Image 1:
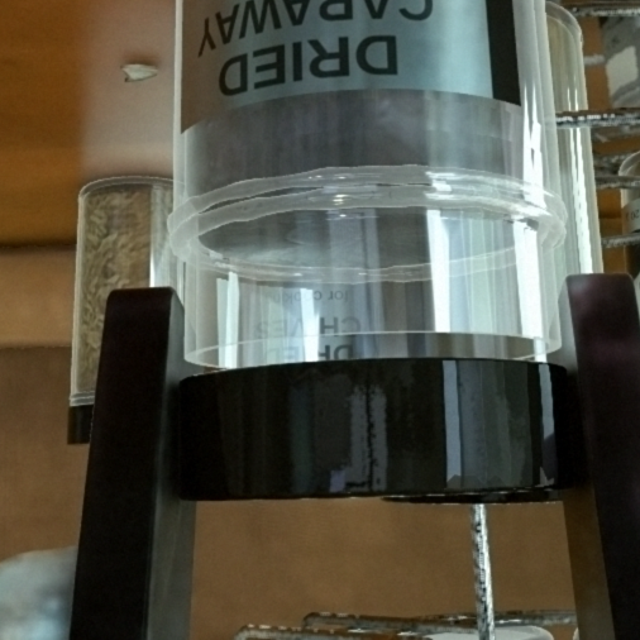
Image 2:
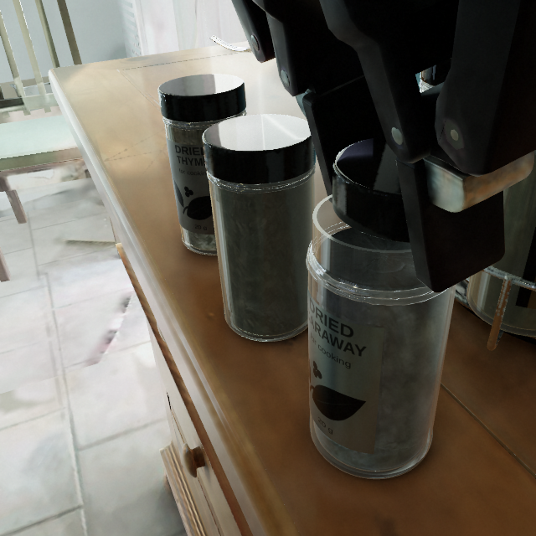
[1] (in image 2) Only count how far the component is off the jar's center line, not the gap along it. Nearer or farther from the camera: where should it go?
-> nearer
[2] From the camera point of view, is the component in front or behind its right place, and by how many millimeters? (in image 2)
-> Behind, 4.6 mm
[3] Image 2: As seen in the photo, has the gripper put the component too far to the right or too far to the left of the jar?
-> It has put it too far to the right.
